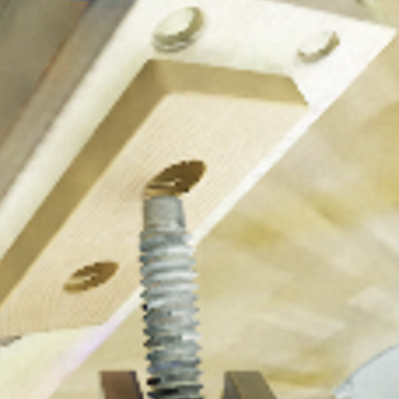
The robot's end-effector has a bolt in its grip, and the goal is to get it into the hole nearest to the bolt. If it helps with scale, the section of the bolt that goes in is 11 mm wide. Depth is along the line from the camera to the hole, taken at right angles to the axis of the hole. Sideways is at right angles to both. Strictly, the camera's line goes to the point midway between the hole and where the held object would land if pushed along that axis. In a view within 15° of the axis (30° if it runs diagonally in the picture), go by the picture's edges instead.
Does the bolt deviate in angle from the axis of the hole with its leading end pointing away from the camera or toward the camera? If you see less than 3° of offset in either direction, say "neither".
Toward
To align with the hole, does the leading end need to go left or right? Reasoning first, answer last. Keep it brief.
Leading end at (162, 200), hole at (176, 180)
Gap along the axis ≈ 3.8 mm
Pushed straight in, it lands at (154, 185)
Its miss has a component of 22.0 px left
Scale that way ≈ 4.92 px/mm
Offset = 22.0 / 4.92 = 4.5 mm
Answer: Right
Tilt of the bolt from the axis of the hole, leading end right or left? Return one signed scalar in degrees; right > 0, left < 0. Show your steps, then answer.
Leading end at (162, 200)
30 mm back along its center line: (173, 349)
If it were straight, that would be at (226, 330)
The difference has a component of 57.0 px left
At about 5.23 px/mm, that's 57.0 / 5.23 = 10.9 mm
Its rear end leans asin(10.9 / 30) = 21° that way, so its leading end points right
Answer: 21
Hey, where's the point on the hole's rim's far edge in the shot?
(183, 193)
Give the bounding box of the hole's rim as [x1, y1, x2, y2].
[146, 160, 206, 200]
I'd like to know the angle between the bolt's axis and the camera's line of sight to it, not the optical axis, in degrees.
72°
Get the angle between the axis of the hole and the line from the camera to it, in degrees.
63°
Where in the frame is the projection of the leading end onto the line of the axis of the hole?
(184, 195)
